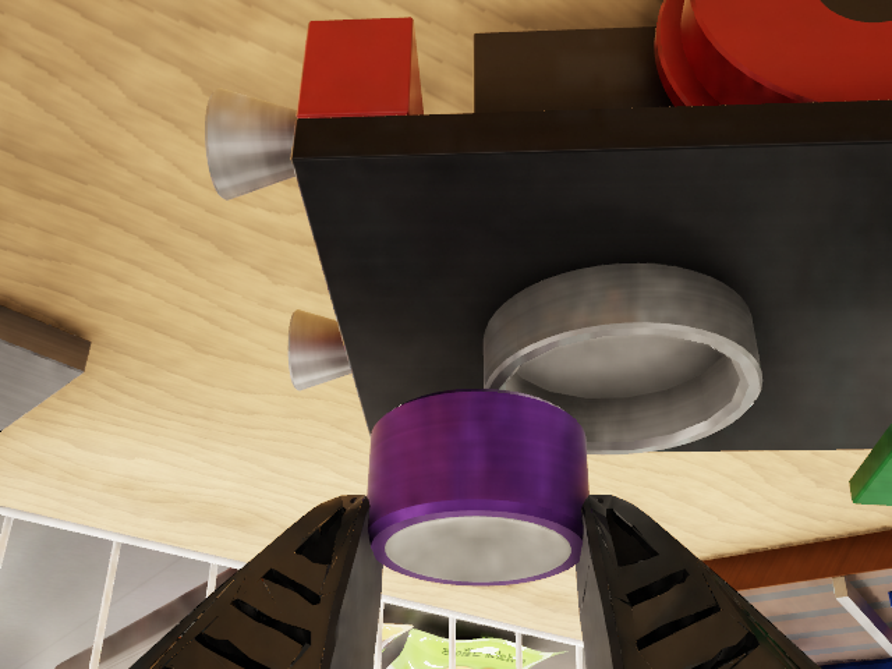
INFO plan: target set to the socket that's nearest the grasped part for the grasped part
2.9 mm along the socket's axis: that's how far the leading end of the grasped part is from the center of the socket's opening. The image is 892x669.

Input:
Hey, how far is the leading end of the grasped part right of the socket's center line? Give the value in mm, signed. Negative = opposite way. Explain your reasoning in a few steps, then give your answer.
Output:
Leading end at (477, 437), socket at (620, 398)
Gap along the axis ≈ 2.9 mm
Pushed straight in, it lands at (478, 406)
Its miss has a component of 143.1 px left
Scale that way ≈ 11.84 px/mm
Offset = 143.1 / 11.84 = 12.1 mm
Answer: -12.1
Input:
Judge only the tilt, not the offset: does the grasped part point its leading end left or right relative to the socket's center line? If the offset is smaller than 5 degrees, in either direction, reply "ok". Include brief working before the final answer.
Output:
Leading end at (477, 437)
10 mm back along its center line: (477, 551)
If it were straight, that would be at (477, 552)
The difference has a component of 0.2 px right
At about 12.67 px/mm, that's 0.2 / 12.67 = 0.0 mm
Its back end leans asin(0.0 / 10) = 0° that way
Answer: ok
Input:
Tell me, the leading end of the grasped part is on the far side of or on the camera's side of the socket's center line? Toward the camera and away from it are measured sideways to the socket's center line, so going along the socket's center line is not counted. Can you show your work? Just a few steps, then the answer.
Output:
Leading end at (477, 437), socket at (620, 398)
Gap along the axis ≈ 2.9 mm
Pushed straight in, it lands at (478, 406)
Its miss has a component of 3.8 px away from the camera
Scale that way ≈ 5.49 px/mm
Offset = 3.8 / 5.49 = 0.7 mm
Answer: far side
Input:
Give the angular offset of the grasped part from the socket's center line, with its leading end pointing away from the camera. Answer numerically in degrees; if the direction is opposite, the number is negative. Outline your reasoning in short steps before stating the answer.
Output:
Leading end at (477, 437)
10 mm back along its center line: (477, 551)
If it were straight, that would be at (477, 552)
The difference has a component of 0.7 px towards the camera
At about 4.38 px/mm, that's 0.7 / 4.38 = 0.2 mm
Its back end leans asin(0.2 / 10) = 1° that way, so its leading end points away from the camera
Answer: 1
